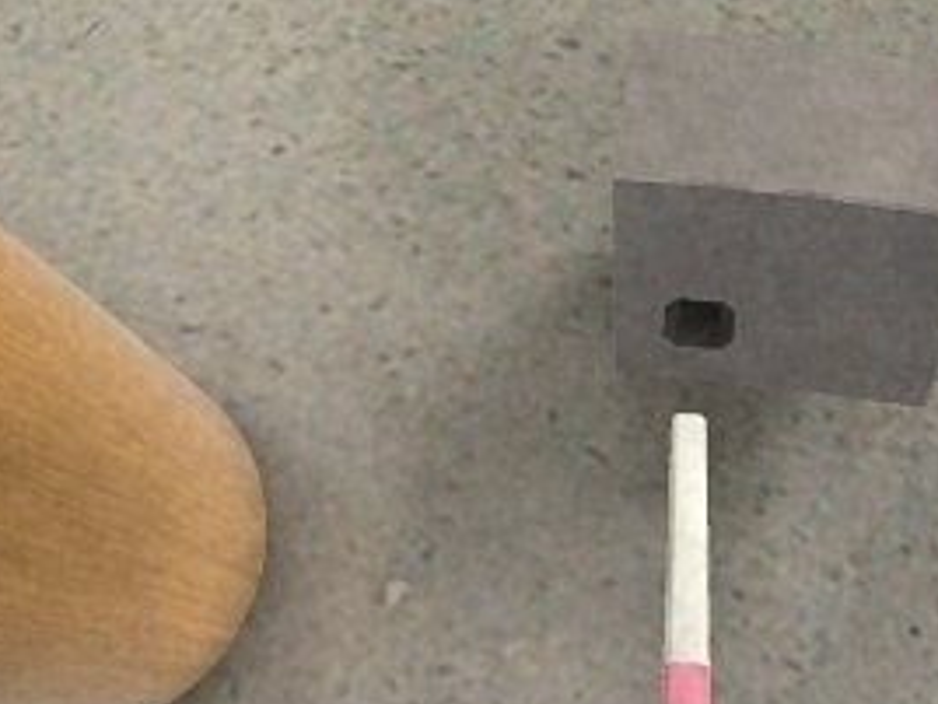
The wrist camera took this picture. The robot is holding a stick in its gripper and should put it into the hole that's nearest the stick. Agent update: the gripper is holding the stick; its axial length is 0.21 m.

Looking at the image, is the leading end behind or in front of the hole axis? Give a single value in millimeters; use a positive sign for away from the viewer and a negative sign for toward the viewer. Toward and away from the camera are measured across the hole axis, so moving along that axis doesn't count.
-5.6
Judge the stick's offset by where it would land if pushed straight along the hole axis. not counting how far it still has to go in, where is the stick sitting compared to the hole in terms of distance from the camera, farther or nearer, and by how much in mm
nearer, 5.6 mm
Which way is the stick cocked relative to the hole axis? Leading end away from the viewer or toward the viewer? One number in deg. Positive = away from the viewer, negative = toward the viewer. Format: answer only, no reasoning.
-1
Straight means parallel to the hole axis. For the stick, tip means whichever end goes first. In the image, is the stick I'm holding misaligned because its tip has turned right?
No
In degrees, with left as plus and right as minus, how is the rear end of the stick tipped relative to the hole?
-4°
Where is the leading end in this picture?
(688, 420)
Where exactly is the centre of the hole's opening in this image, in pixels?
(698, 324)
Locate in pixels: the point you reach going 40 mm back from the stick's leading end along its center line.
(685, 672)
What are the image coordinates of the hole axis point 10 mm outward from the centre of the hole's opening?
(694, 371)
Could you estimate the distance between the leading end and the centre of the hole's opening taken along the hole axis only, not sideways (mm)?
24.1 mm
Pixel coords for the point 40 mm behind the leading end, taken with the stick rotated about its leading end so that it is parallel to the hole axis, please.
(665, 669)
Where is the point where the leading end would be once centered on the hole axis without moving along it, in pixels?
(688, 444)
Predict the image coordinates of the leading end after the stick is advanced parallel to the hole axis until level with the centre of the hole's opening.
(698, 299)
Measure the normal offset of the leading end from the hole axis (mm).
5.7 mm
